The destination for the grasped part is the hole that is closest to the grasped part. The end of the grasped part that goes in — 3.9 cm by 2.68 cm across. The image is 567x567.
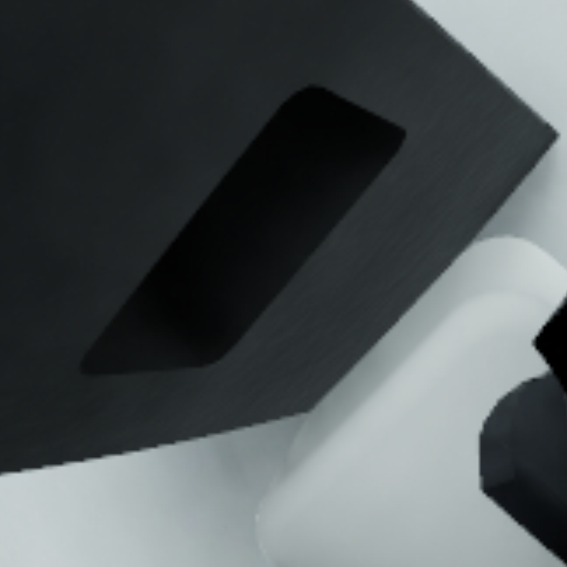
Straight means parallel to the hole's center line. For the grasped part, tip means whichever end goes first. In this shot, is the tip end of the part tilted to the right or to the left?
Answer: It's tilted to the left.

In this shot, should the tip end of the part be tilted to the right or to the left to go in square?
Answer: It should be tilted to the right.

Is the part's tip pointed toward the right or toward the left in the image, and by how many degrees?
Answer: Toward the left, 6°

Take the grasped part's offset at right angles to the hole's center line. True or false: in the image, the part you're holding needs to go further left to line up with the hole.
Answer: True

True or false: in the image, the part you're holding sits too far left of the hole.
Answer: False

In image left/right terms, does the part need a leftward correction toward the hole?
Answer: Yes

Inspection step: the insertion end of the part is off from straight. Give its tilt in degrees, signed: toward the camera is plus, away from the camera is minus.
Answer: 21°

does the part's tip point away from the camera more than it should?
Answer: no
